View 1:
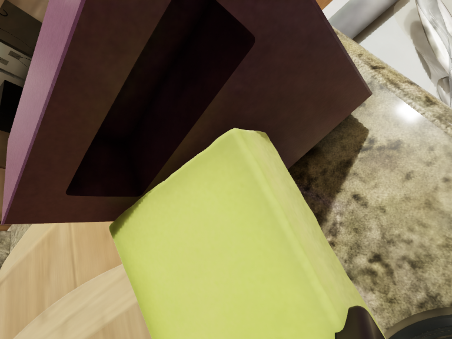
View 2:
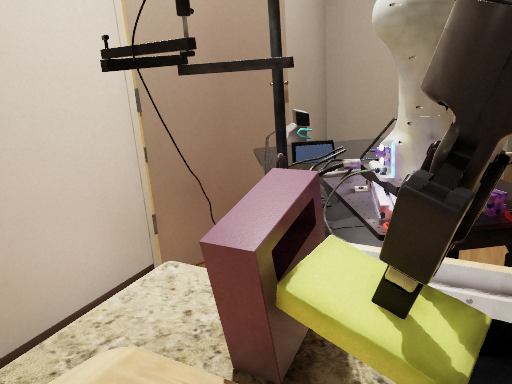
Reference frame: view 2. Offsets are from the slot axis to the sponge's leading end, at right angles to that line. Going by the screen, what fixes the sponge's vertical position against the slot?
Bring it higher
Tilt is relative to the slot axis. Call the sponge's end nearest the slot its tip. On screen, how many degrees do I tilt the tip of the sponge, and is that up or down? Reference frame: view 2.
18.7°, down
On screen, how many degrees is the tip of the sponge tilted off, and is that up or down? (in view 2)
18.7°, up
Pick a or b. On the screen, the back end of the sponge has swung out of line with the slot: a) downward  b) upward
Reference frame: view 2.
a
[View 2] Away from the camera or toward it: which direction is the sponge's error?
Toward the camera.
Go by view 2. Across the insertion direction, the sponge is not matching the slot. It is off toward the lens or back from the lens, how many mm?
Toward the lens, 1.4 mm.
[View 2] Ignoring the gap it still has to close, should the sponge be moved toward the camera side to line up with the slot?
No
